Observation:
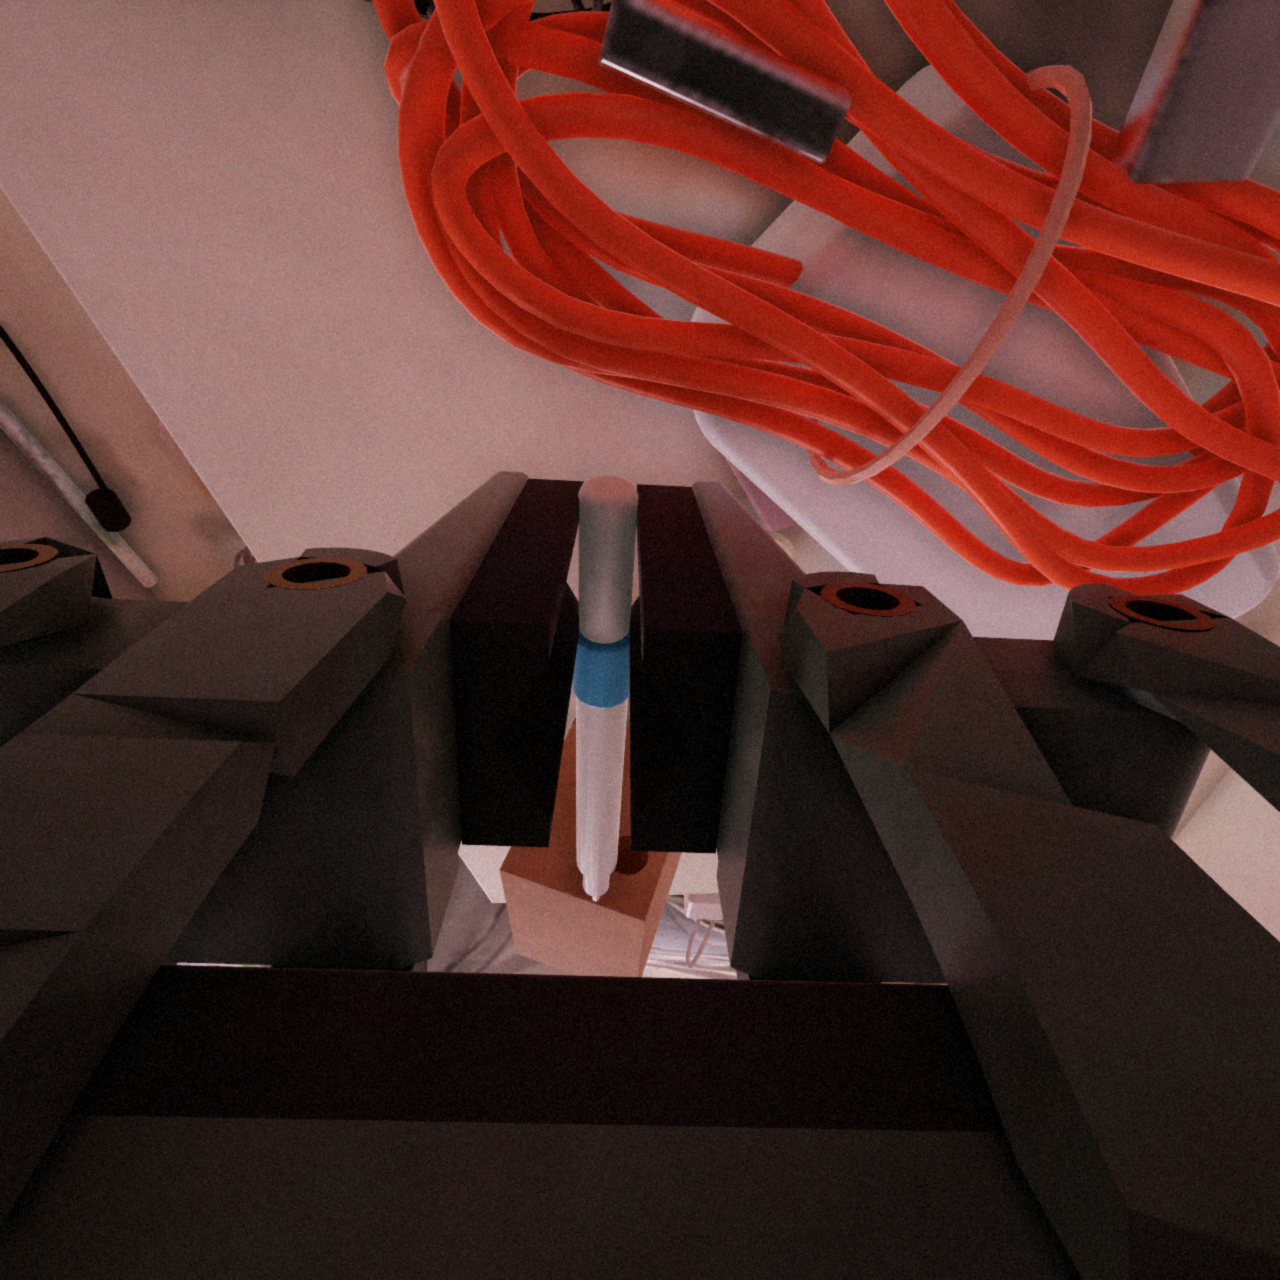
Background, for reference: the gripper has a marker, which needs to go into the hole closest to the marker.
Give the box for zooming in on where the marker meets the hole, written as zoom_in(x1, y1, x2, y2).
zoom_in(500, 820, 730, 1050)
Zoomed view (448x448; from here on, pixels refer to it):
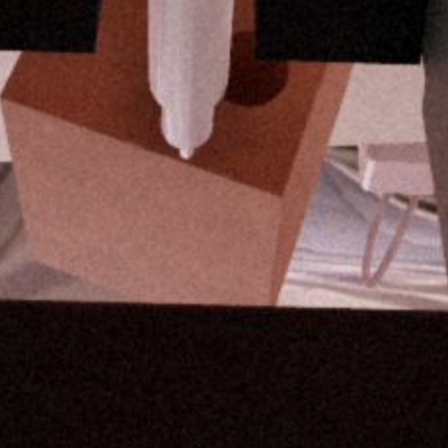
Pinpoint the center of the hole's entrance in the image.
[248, 68]
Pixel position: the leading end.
[186, 154]
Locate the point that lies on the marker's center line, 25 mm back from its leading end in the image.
[190, 30]
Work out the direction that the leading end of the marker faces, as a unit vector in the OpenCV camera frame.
[-0.06, 0.73, 0.68]
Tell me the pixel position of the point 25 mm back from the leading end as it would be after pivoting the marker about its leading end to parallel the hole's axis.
[187, 48]
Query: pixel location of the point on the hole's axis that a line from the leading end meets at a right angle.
[250, 44]
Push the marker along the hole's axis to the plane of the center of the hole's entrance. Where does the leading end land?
[186, 176]
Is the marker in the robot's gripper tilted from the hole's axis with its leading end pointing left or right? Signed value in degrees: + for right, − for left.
0
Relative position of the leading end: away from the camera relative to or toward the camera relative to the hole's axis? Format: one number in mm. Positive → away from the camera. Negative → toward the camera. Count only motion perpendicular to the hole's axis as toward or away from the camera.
-13.6
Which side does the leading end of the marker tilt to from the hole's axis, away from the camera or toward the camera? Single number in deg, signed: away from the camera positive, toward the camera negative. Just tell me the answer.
-5
